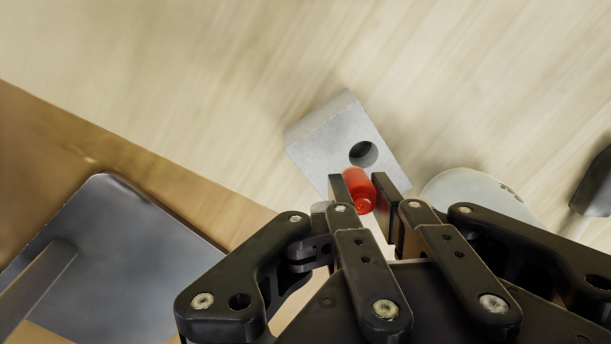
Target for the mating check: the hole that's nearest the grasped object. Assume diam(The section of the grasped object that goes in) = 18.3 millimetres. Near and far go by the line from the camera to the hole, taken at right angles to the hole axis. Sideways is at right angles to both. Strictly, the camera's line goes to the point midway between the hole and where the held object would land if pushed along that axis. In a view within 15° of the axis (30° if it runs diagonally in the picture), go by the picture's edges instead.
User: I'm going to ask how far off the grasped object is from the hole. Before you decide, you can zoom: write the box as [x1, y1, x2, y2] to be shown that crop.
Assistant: [290, 100, 410, 220]
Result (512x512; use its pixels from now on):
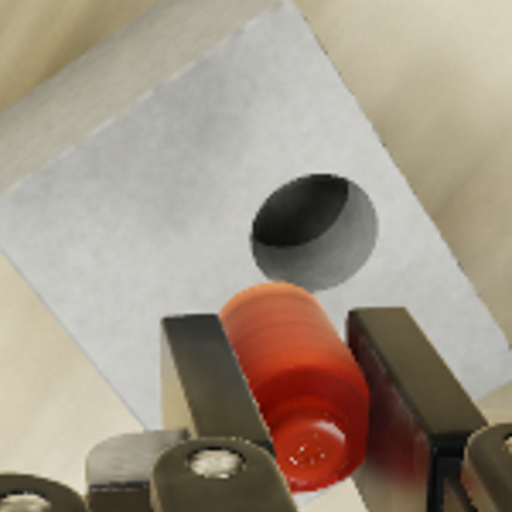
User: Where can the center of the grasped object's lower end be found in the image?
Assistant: (269, 332)
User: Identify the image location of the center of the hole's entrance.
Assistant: (314, 234)
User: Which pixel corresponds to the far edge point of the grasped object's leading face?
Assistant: (293, 377)
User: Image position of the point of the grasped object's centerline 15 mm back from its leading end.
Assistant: (288, 391)
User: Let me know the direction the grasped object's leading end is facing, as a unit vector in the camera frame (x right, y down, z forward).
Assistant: [-0.03, -0.47, 0.88]
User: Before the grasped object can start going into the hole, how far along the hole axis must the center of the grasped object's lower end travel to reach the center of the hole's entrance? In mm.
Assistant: 23.8 mm
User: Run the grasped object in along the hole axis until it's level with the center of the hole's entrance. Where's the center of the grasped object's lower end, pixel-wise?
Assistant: (235, 259)
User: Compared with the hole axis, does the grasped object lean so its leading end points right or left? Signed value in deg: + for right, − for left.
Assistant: 3.3
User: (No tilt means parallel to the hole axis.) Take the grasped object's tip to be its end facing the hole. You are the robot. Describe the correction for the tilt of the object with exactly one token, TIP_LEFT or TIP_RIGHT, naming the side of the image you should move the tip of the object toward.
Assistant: TIP_LEFT
